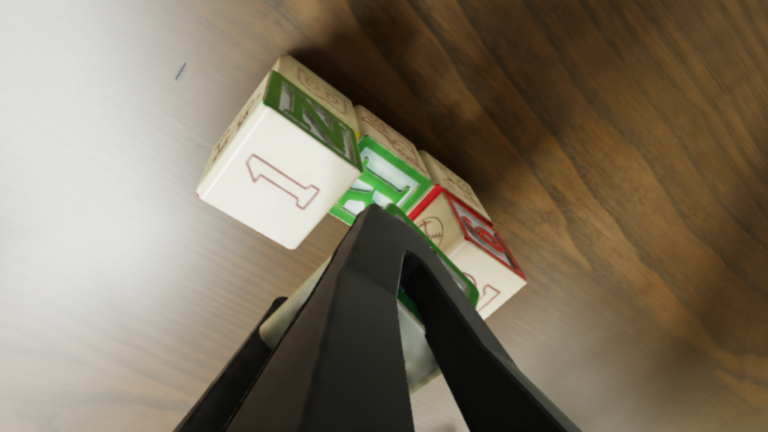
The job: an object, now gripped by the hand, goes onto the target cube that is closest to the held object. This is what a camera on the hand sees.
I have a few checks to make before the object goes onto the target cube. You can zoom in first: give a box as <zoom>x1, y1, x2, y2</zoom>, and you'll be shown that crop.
<zoom>290, 40, 670, 420</zoom>
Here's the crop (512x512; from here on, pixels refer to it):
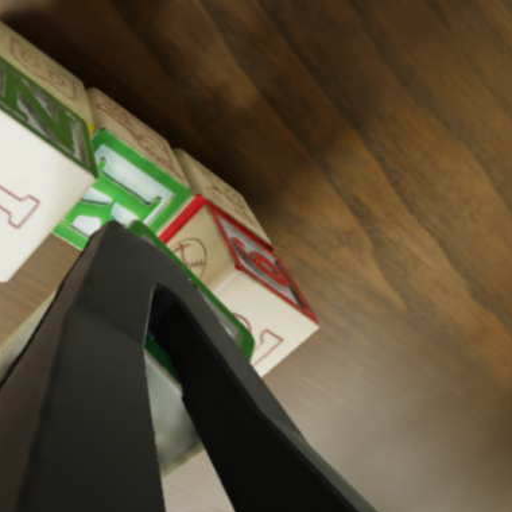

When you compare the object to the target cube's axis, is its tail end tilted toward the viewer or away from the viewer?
toward

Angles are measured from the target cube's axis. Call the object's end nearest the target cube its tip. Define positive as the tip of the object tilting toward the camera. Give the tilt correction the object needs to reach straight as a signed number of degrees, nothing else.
20

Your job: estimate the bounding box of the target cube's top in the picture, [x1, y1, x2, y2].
[25, 124, 196, 275]

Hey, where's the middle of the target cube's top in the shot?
(111, 205)

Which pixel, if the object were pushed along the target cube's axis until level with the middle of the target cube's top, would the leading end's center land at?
(112, 204)

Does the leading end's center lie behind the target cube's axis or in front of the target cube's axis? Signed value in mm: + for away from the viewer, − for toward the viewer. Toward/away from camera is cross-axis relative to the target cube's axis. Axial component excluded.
-0.4

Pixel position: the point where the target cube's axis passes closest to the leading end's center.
(141, 328)

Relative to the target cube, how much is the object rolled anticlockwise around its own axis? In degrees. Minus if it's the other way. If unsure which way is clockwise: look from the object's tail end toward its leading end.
-2

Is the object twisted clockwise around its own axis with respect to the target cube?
yes

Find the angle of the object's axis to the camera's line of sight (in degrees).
30°

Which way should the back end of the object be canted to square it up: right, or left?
It should be canted right.

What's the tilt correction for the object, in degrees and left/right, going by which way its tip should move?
22° left

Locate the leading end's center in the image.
(141, 326)

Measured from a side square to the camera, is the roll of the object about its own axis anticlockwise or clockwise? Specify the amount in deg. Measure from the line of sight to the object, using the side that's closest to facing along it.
clockwise, 12°

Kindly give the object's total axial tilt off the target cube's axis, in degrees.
29°
